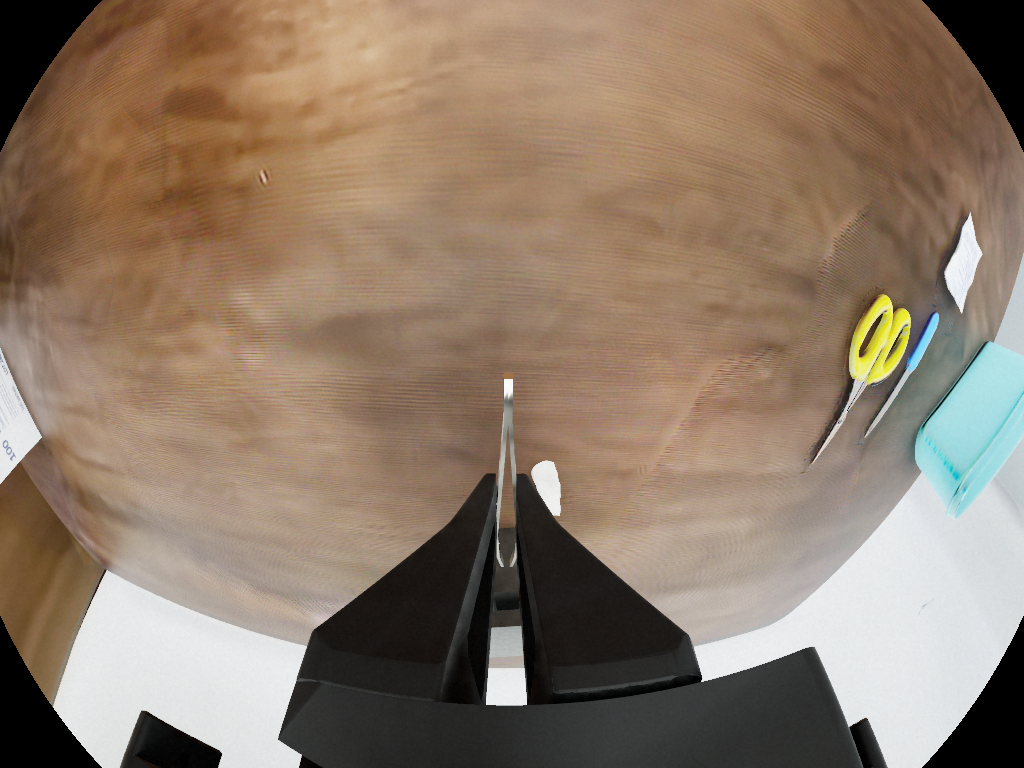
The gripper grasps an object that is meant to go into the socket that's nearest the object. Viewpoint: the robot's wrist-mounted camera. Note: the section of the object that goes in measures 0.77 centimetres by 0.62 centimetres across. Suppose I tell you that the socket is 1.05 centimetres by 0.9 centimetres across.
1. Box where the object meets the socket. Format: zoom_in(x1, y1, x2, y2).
zoom_in(440, 520, 560, 640)
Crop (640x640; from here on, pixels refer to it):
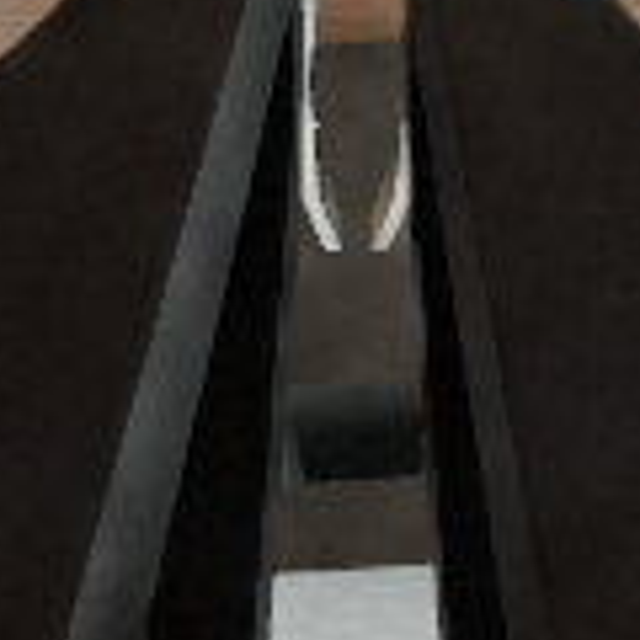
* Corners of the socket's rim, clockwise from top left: [286, 386], [415, 377], [424, 475], [290, 484]
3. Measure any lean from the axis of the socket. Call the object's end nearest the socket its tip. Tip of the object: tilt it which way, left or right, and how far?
3° to the right
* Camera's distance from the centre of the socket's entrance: 17.3 cm
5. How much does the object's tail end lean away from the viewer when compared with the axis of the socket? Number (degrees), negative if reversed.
-2
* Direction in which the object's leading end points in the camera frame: [-0.01, 0.83, 0.56]
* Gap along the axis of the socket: 30 mm
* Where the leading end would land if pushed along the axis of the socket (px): [376, 413]
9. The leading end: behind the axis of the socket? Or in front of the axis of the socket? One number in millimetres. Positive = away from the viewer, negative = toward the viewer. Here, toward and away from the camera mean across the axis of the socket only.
+1
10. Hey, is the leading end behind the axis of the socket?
Yes
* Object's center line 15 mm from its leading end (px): [356, 121]
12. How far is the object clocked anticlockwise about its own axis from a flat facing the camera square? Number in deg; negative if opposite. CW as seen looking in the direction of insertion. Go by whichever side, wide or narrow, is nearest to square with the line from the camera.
+1
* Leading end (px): [356, 233]
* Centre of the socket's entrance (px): [353, 430]
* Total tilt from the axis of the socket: 3 degrees
